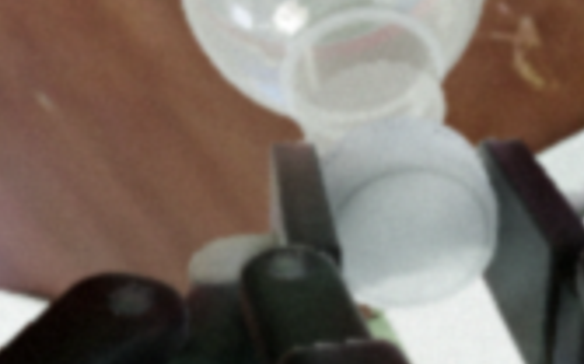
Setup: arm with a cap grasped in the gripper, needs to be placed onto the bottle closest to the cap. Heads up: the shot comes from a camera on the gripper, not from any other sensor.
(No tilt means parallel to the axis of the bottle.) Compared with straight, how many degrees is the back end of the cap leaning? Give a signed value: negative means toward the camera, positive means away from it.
-14°

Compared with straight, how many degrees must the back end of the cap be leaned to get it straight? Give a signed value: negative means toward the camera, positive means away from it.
+14°

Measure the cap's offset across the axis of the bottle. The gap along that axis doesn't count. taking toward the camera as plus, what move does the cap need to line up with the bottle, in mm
+2 mm

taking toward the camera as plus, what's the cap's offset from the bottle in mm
-2 mm
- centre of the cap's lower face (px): (396, 196)
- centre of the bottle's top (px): (373, 118)
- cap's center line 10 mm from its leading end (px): (407, 231)
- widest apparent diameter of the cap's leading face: 183 px
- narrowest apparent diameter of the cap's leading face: 155 px
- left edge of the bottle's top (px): (303, 137)
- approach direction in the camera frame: [-0.10, -0.59, 0.80]
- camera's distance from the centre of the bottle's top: 18.2 cm
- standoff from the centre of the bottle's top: 1.7 cm
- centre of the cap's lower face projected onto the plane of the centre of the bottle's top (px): (376, 126)
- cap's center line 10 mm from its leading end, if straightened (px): (409, 244)
